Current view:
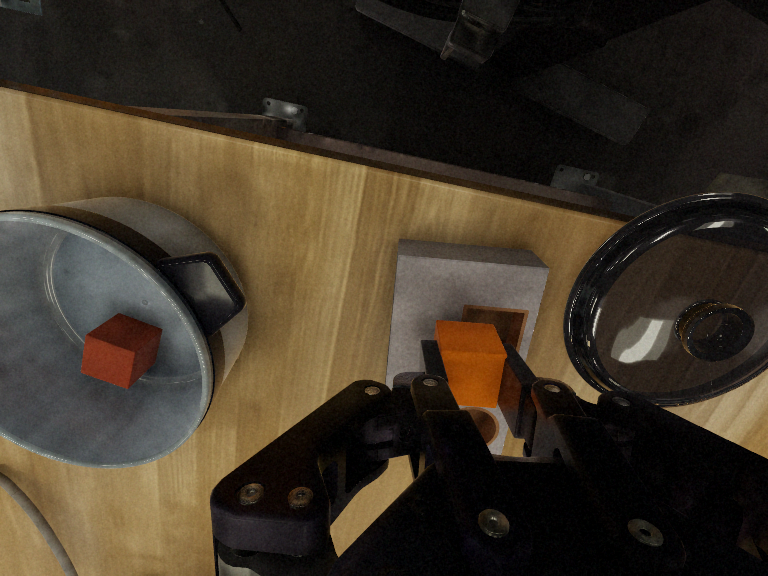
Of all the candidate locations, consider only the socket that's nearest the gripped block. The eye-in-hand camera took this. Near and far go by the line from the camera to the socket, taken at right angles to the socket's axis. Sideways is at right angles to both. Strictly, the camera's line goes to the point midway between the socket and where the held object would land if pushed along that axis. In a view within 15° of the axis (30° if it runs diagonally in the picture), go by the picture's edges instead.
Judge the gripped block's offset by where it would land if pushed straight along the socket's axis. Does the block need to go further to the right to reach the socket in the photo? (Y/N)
Y
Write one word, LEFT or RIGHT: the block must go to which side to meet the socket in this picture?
RIGHT
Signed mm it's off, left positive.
14.7 mm
